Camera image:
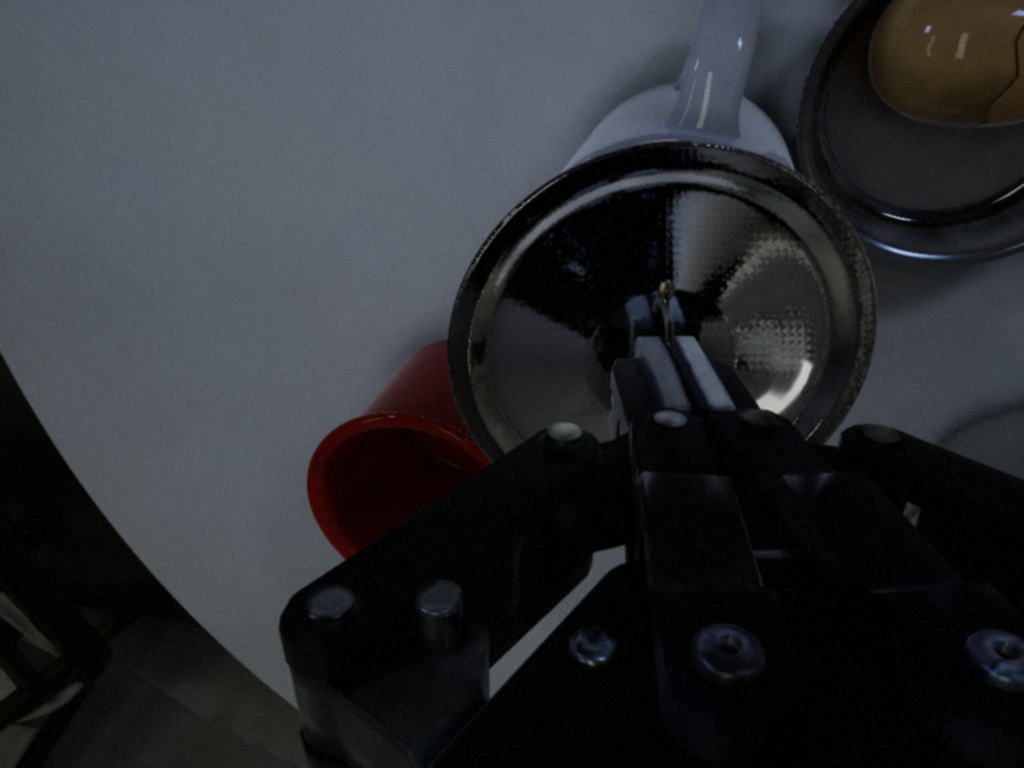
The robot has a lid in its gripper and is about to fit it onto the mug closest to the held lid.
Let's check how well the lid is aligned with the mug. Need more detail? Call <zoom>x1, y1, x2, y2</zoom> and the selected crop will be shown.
<zoom>390, 0, 970, 580</zoom>
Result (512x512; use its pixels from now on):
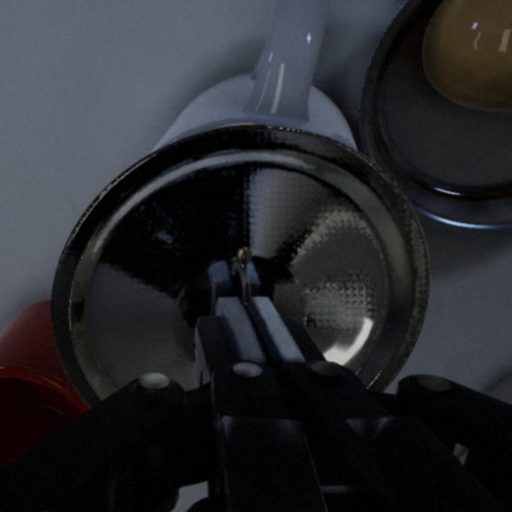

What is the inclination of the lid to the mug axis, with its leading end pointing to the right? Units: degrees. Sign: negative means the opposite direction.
-13.9

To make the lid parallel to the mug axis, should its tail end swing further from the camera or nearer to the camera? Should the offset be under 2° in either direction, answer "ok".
ok

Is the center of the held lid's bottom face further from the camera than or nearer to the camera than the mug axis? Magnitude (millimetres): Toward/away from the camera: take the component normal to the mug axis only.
Further, 3.7 mm

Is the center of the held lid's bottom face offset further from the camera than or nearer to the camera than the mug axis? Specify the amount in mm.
Further, 3.7 mm
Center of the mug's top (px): (238, 257)
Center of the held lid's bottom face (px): (236, 311)
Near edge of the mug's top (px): (264, 119)
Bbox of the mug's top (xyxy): [110, 120, 382, 370]
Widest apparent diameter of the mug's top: 273 px
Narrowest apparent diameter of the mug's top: 250 px
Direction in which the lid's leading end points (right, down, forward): [0.01, -0.50, 0.87]
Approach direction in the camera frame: [0.25, -0.49, 0.84]

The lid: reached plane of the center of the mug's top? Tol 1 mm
No
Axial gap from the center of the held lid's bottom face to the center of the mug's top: 28.5 mm
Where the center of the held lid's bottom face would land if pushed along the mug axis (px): (243, 269)
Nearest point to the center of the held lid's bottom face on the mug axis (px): (230, 297)
